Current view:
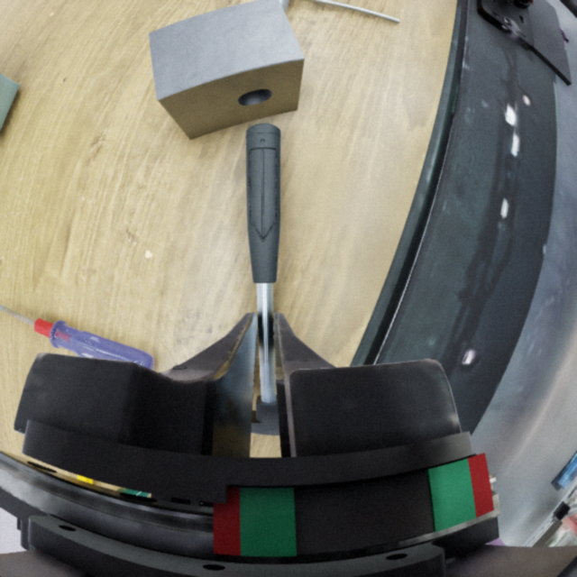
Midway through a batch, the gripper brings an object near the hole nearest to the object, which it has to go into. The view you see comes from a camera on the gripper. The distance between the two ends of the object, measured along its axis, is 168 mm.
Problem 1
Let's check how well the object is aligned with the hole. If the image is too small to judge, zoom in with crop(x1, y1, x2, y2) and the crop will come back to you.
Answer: crop(180, 70, 380, 270)
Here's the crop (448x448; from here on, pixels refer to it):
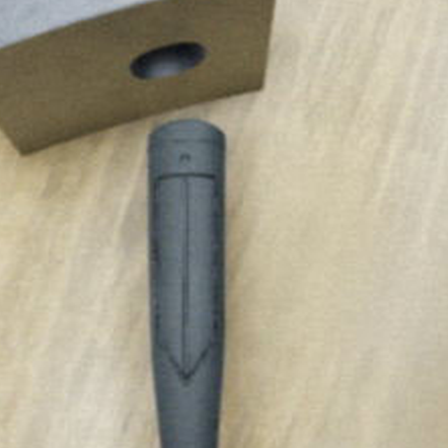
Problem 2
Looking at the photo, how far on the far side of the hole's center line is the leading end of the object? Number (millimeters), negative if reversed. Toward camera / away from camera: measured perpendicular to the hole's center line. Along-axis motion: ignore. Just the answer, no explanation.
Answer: 2
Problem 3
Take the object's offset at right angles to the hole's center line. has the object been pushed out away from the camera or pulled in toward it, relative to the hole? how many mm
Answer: pushed out away from the camera, 2 mm
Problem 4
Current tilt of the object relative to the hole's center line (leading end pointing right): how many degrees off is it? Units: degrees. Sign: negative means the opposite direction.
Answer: 15
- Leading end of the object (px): (187, 130)
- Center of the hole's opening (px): (168, 61)
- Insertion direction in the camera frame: [-0.27, -0.96, -0.13]
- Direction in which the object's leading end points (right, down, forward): [-0.01, -1.00, -0.10]
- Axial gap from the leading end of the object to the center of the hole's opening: 20 mm
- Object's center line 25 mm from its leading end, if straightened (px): (214, 222)
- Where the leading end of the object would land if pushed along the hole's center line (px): (167, 64)
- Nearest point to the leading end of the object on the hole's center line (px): (187, 126)
